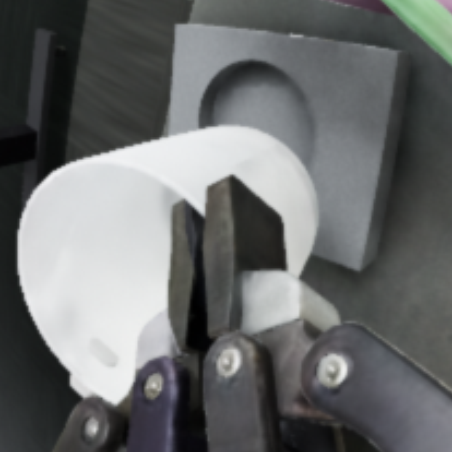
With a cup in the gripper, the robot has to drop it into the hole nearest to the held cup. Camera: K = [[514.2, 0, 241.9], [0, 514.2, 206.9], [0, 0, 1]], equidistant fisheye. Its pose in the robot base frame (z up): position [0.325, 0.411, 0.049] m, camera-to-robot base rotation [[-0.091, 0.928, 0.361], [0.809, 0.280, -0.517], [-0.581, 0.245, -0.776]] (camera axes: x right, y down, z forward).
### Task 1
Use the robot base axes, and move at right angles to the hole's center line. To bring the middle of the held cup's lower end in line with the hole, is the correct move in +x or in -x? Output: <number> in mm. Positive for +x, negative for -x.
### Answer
-19.6
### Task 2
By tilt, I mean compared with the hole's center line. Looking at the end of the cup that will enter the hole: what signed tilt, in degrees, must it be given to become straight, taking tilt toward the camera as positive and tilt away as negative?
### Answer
14°
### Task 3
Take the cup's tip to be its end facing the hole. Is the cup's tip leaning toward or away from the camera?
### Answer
It's leaning away from the camera.
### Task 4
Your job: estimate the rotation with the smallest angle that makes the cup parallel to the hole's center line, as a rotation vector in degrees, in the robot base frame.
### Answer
[15, 2, 0]
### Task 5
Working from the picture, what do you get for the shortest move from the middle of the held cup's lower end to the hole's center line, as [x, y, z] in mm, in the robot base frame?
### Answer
[-19.6, -26.5, 0.0]
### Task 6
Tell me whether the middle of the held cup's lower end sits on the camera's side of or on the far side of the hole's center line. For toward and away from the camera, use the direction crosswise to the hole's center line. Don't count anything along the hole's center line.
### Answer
Camera's side
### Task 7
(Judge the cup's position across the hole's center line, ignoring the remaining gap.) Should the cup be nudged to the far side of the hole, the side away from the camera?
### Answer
Yes
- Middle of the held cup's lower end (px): (238, 207)
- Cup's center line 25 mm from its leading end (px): (213, 227)
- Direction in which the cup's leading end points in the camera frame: [0.34, -0.28, 0.90]
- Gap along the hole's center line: 44.5 mm
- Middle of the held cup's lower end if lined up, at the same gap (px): (190, 144)
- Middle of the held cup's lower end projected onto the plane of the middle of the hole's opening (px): (295, 183)
